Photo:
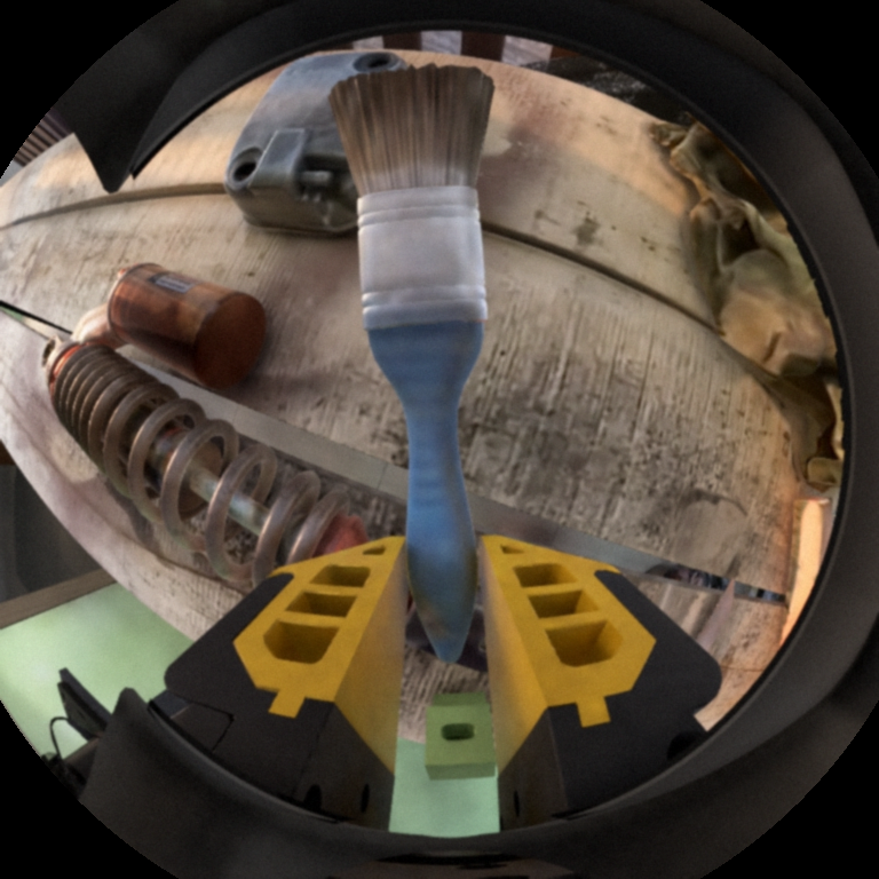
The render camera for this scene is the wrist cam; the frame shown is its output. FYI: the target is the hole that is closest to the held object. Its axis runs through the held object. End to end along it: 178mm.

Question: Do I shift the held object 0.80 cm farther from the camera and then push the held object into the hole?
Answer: Not yet. That move goes the wrong way. Swing the held object's back end 2.7 degrees closer to the camera, pivoting on its leading end. Move the held object 0.80 cm closer to the camera. Then slide it straight in.

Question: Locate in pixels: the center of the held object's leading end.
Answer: [449, 660]

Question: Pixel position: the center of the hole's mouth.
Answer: [458, 731]

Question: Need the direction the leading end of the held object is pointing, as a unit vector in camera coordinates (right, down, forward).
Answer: [0.06, 0.97, 0.24]

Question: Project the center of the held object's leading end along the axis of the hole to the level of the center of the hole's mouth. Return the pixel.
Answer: [455, 715]

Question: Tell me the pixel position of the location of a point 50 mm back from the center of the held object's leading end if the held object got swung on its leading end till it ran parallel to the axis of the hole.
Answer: [437, 542]

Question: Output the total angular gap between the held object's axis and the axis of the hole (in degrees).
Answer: 2.9 degrees
